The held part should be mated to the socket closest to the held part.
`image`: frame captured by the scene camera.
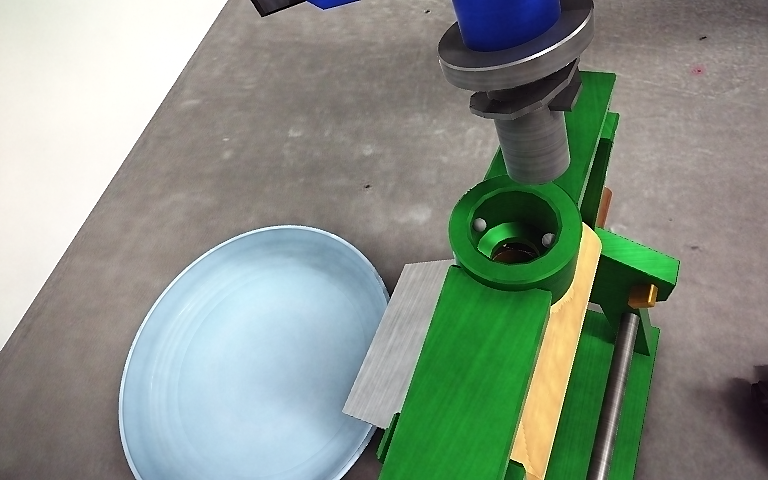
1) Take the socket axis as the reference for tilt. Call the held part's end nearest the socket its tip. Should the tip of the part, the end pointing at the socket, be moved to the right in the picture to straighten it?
No
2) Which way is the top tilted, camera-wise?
Away from the camera.
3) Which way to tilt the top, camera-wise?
Toward the camera.
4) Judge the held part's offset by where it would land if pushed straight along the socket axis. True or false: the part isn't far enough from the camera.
False
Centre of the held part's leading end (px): (538, 169)
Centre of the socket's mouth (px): (513, 224)
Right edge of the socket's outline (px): (559, 222)
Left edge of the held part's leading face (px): (508, 175)
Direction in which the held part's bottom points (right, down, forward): [0.37, 0.65, 0.67]
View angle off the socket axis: 32°
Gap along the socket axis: 17.0 mm
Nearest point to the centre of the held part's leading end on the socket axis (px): (510, 180)
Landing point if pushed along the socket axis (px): (537, 215)
